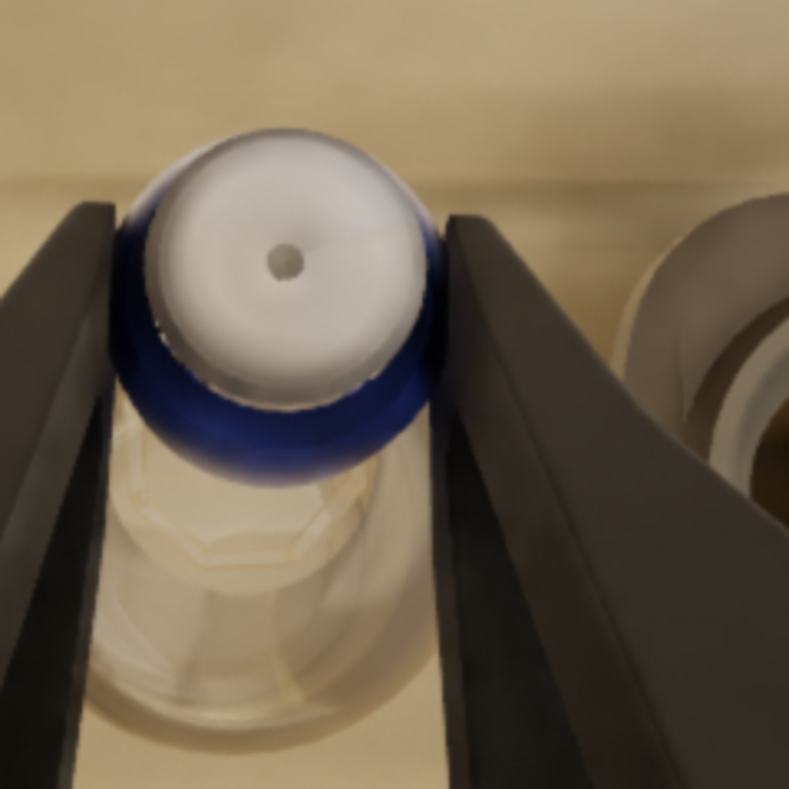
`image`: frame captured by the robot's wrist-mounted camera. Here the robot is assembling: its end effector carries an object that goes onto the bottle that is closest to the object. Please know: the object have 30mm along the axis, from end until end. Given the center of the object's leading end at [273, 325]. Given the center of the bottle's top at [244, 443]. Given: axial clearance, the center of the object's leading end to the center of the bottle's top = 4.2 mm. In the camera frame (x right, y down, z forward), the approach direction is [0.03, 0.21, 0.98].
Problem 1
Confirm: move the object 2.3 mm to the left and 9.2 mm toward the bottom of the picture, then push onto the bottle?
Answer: Yes. It's already straight, so go ahead.
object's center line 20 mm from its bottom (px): [280, 286]
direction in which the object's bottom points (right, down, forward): [0.05, 0.18, 0.98]
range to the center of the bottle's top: 14.4 cm
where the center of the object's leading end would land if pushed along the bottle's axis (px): [270, 334]
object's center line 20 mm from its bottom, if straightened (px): [288, 278]
